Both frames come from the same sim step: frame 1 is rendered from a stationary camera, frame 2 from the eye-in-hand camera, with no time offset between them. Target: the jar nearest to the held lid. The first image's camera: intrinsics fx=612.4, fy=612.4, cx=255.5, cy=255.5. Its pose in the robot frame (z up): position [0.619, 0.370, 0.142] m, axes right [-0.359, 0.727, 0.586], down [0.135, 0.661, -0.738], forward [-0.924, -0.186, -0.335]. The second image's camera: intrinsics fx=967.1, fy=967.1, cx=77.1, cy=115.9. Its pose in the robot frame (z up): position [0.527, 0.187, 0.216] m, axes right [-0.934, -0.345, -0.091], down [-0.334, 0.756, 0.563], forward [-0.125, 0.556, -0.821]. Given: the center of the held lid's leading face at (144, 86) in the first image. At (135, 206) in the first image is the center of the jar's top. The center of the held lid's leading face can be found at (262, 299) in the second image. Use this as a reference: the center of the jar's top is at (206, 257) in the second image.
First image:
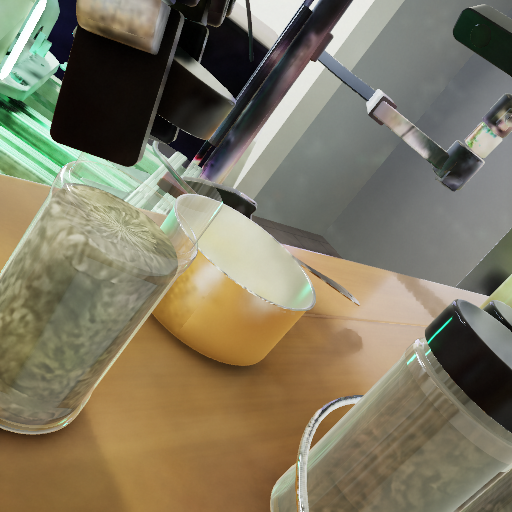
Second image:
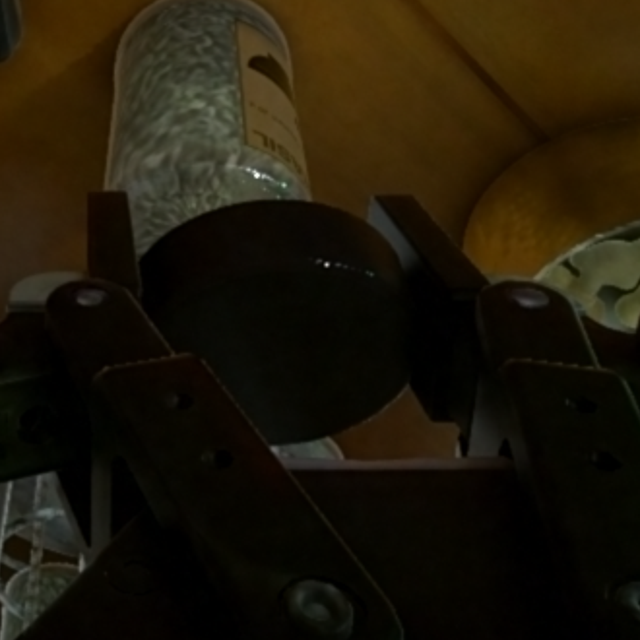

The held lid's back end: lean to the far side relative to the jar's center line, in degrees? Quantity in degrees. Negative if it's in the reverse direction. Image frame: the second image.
4
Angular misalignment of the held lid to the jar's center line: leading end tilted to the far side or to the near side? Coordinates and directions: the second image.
Near side
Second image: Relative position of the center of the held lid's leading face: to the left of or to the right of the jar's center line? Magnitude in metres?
0.0093 m right
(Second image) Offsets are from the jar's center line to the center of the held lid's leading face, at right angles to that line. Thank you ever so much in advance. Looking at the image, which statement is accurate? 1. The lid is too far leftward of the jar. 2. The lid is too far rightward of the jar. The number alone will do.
2
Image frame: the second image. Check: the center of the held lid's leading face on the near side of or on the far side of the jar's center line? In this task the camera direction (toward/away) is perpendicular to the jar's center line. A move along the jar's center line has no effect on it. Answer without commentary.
Near side
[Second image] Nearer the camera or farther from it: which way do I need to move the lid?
Farther from it.
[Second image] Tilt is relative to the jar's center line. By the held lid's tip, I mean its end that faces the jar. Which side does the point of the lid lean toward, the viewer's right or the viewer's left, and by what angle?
The viewer's left, 4°
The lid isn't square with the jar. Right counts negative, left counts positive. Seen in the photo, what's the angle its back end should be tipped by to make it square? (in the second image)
4°
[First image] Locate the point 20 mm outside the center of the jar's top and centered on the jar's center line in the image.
(173, 149)
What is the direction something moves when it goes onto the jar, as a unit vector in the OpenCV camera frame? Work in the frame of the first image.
[-0.59, 0.74, 0.34]
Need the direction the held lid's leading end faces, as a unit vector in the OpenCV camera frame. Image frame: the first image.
[-0.63, 0.73, 0.25]
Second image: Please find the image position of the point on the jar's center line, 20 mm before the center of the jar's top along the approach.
(208, 333)
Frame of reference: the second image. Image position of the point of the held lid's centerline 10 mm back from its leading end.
(271, 349)
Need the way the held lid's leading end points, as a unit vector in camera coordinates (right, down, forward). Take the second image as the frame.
[0.01, -0.61, 0.79]
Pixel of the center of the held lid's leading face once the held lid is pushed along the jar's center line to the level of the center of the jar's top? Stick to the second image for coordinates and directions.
(252, 193)
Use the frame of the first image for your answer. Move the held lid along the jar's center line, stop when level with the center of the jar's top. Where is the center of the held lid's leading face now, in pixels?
(94, 166)
